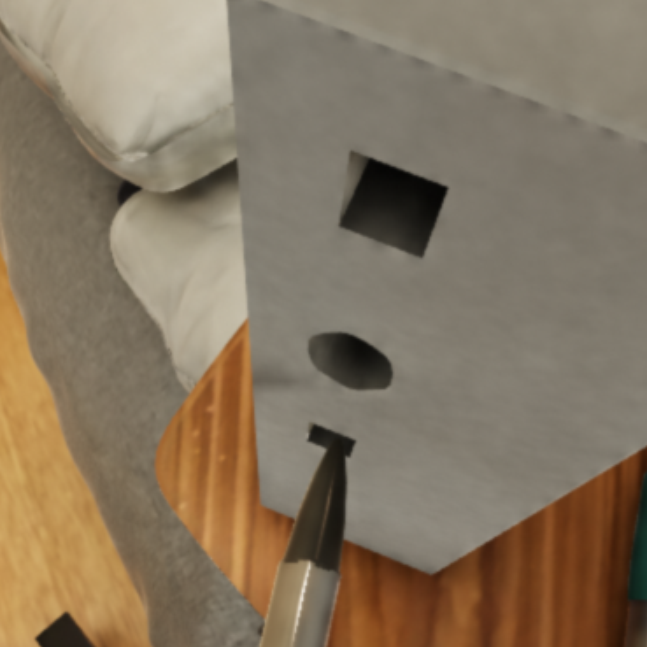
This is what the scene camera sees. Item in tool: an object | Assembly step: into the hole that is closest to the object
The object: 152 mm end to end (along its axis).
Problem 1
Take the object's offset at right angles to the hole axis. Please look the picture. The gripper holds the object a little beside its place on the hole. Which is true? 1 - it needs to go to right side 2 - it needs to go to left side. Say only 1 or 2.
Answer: 2
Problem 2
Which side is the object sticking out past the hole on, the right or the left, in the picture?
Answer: right
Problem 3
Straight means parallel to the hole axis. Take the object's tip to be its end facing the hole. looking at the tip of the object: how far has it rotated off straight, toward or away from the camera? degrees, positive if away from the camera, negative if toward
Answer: +3°
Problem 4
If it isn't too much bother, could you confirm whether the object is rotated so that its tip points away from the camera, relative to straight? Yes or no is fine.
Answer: Yes
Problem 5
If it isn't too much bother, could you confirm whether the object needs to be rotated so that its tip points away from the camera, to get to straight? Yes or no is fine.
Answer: No
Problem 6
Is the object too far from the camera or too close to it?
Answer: Too far from the camera, by 8.2 mm.
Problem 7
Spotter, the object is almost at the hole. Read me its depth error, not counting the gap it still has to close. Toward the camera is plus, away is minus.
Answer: -8.2 mm
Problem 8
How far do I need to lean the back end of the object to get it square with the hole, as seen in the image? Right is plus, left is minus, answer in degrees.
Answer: -10°
